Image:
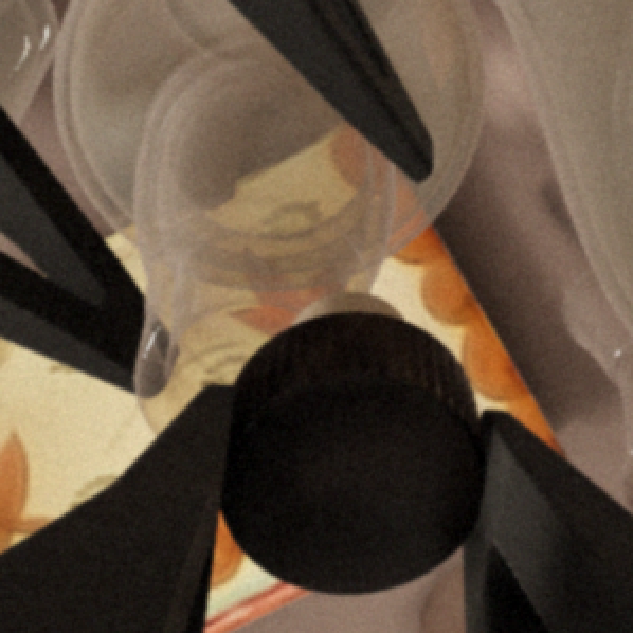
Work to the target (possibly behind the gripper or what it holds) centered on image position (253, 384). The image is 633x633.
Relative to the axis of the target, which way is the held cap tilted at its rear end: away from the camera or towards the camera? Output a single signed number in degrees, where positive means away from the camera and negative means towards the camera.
0

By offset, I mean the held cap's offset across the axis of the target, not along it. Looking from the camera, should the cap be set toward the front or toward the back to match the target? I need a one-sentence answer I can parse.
It should be set toward the back.

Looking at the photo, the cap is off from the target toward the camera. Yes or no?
Yes
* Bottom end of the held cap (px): [349, 341]
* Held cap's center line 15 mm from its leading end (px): [351, 417]
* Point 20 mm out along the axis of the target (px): [245, 493]
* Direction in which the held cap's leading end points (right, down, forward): [-0.08, -0.34, 0.94]
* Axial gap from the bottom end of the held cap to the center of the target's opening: 3.2 mm
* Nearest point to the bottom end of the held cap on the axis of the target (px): [252, 400]
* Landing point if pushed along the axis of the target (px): [348, 327]
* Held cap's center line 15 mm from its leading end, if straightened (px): [353, 418]
